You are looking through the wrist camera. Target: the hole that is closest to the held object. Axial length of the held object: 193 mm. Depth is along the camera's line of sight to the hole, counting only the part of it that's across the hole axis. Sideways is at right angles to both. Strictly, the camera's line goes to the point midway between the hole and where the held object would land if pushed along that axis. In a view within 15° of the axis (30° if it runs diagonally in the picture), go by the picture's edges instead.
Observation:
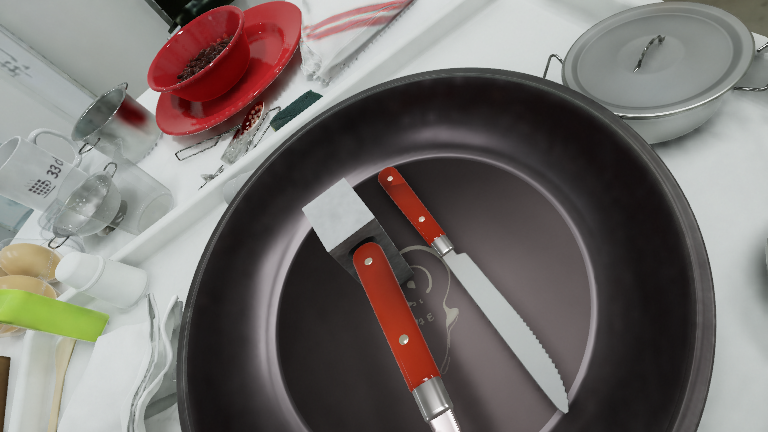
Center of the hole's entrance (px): (362, 248)
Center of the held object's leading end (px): (363, 246)
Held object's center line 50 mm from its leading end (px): (395, 315)
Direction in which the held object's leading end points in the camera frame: [-0.34, -0.60, 0.72]
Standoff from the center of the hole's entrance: 2.6 mm
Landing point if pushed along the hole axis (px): (361, 243)
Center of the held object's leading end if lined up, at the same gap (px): (364, 251)
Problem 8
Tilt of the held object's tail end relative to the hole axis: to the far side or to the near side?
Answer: Near side
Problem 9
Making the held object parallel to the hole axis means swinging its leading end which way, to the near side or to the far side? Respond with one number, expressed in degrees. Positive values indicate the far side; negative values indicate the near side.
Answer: -7
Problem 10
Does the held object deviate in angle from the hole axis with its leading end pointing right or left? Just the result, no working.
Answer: Right
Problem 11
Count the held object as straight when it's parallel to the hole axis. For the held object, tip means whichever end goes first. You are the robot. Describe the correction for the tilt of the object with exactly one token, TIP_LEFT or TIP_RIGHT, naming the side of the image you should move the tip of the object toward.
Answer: TIP_LEFT
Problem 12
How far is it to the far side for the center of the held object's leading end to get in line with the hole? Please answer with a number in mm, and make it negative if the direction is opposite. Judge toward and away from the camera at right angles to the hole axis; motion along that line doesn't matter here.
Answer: 3.7
